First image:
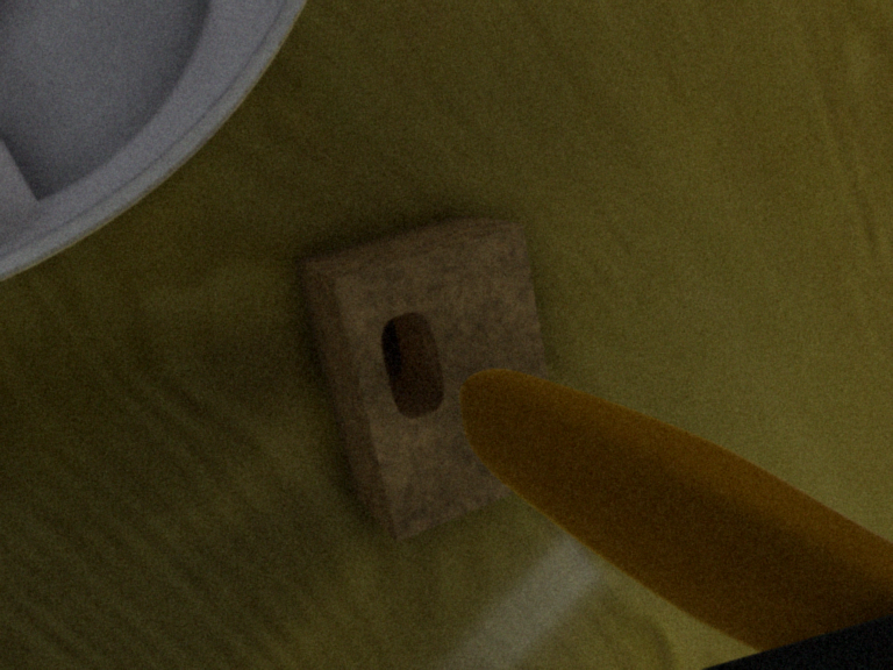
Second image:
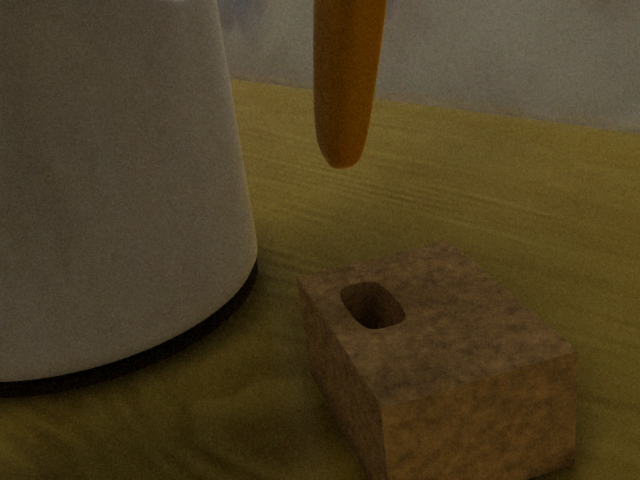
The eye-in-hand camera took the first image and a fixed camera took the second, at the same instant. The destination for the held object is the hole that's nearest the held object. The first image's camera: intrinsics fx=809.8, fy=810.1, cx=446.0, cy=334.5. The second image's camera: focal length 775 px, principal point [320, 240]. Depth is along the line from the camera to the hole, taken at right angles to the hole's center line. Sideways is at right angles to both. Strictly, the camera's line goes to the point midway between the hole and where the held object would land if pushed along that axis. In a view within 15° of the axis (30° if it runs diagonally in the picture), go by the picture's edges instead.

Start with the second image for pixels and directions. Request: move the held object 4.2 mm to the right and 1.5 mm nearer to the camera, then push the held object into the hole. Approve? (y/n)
No. Swing the held object's back end 10° to the left and 3° further from the camera, pivoting on its leading end. Then make that move, and guide it straight in.
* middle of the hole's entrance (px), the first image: [413, 366]
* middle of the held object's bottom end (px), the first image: [470, 406]
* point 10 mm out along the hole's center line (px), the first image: [432, 377]
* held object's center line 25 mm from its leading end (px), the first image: [573, 461]
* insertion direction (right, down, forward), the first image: [-0.41, -0.19, 0.89]
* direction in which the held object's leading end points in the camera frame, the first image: [-0.55, -0.24, 0.80]
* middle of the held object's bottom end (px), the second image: [337, 163]
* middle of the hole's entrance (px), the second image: [371, 304]
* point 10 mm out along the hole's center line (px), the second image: [367, 266]
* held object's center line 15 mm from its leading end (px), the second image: [341, 97]
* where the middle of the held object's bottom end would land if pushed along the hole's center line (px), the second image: [353, 302]
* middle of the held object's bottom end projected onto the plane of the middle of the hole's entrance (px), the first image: [394, 359]
